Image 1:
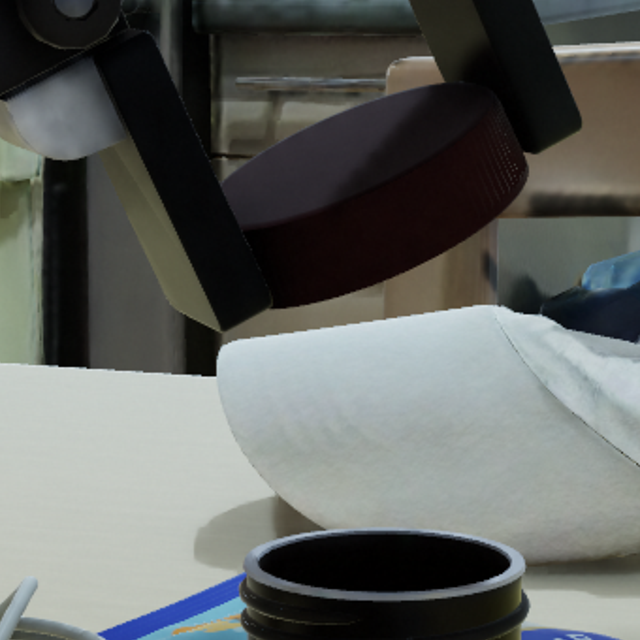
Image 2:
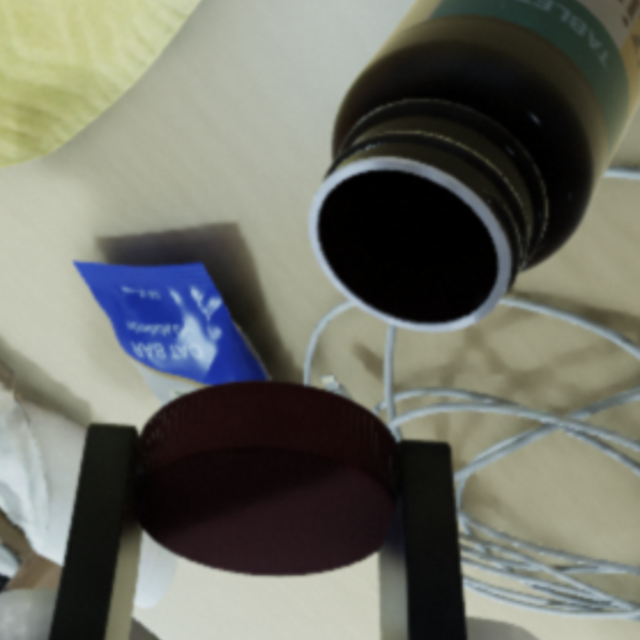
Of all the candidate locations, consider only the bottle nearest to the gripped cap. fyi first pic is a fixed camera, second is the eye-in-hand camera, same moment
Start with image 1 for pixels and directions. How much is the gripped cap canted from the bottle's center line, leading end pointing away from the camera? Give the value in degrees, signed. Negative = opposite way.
12
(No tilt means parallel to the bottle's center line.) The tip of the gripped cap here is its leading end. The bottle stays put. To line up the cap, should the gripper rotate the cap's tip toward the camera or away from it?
Rotate the tip 12° toward the camera.
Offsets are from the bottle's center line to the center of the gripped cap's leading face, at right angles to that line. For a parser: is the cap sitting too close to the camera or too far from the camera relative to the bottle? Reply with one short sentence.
It is too far from the camera.
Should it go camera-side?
Yes.
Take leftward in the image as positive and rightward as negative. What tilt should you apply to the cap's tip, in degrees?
22°
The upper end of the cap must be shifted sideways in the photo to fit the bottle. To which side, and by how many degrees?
Right, 22°
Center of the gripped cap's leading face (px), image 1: x=376, y=229
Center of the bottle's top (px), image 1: x=384, y=559
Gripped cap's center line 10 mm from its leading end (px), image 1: x=346, y=158
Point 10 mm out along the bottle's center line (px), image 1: x=384, y=481
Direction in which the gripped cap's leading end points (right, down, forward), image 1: [0.40, 0.85, 0.34]
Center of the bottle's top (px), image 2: x=403, y=253
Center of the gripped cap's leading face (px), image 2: x=267, y=461
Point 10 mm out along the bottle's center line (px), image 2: x=378, y=293
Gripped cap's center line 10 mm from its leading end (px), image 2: x=264, y=516
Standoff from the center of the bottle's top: 40 mm
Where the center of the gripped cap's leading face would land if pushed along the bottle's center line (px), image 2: x=372, y=293
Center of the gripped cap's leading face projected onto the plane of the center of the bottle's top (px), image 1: x=376, y=536
